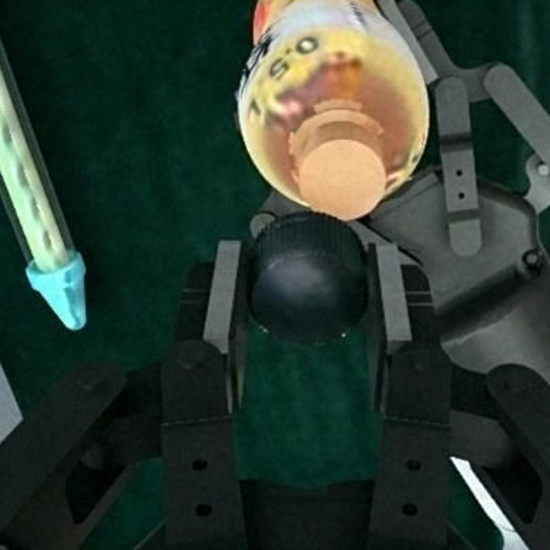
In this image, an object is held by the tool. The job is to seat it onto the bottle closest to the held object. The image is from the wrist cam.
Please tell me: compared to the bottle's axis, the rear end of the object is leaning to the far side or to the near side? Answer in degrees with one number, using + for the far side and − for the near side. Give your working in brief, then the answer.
If it were straight, the object would be seen about 29° from end-on
It's seen about 33° from end-on
Its rear end leans 33 - 29 = 4° to the far side, so its leading end points to the near side
So: 4

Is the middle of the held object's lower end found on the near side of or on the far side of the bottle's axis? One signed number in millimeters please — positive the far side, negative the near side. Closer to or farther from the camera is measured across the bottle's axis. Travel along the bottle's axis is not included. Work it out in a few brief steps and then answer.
Leading end at (307, 262), bottle at (342, 181)
Gap along the axis ≈ 33.3 mm
Pushed straight on, it lands at (306, 205)
Its miss has a component of 21.9 px to the far side
Scale that way ≈ 3.21 px/mm
Offset = 21.9 / 3.21 = 6.8 mm
So: 6.8
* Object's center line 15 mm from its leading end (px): (307, 296)
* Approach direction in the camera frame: [-0.04, -0.53, 0.85]
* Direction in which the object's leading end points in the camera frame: [-0.03, -0.58, 0.82]
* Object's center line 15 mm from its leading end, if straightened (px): (308, 293)
